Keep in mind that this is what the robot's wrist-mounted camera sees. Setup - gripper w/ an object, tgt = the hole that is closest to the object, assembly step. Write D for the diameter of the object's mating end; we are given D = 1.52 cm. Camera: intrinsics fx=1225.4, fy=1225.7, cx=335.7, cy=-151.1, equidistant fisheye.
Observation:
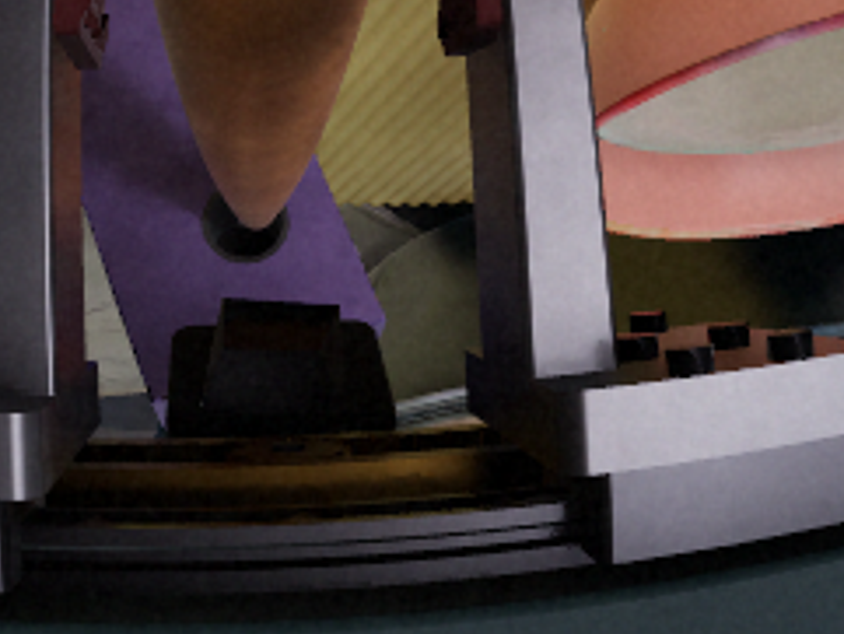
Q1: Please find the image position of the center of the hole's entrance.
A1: (245, 221)

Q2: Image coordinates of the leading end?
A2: (255, 212)

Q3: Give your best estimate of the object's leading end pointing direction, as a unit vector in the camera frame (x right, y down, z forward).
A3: [-0.07, 0.51, 0.85]

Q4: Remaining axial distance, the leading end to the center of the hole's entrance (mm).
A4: Can't tell exactly at this size: probably 2 to 31 mm. A closer look would settle it.

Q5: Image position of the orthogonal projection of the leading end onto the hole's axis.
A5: (244, 208)

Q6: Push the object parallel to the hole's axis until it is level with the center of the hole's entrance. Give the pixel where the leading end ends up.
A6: (255, 225)

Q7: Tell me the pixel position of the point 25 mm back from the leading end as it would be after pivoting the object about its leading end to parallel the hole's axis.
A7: (255, 173)

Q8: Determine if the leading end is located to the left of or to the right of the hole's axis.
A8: right

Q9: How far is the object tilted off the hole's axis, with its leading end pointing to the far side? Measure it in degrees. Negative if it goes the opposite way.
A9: 4

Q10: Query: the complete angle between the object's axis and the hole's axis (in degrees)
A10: 4°

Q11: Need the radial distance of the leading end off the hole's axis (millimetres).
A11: 2.5 mm
